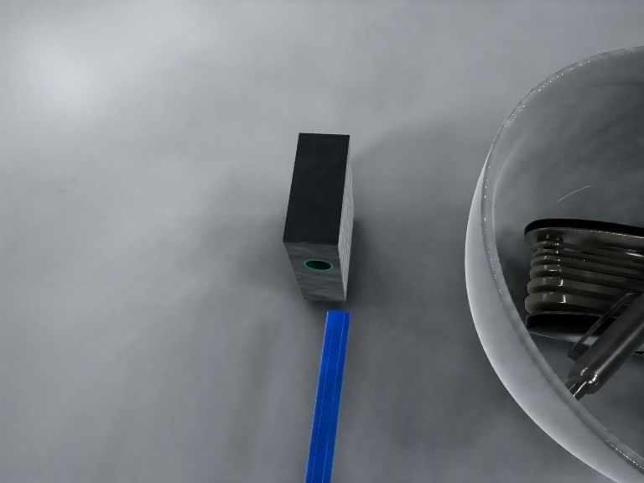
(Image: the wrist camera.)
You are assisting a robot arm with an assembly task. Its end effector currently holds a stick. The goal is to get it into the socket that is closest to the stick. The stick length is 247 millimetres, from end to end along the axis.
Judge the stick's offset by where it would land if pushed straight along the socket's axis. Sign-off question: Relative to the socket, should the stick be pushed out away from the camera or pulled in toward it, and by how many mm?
In toward the camera, 3.9 mm
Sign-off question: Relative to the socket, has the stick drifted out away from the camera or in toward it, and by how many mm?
Out away from the camera, 3.9 mm
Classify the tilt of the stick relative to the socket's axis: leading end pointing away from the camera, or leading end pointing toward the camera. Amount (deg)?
0°
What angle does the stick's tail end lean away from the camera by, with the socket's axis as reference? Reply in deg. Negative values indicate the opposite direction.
0
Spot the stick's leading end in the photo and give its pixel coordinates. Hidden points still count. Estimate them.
[338, 313]
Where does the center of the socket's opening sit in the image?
[318, 265]
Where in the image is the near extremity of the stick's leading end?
[339, 310]
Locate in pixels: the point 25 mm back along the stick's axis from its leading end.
[330, 387]
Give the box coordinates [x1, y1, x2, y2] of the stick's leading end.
[327, 310, 350, 317]
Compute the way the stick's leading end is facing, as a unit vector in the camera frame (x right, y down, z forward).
[0.13, -0.91, 0.40]
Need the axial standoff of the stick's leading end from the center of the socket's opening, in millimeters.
15.6
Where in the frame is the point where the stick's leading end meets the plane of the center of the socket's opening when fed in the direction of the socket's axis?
[343, 271]
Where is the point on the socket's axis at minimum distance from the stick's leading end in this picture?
[313, 307]
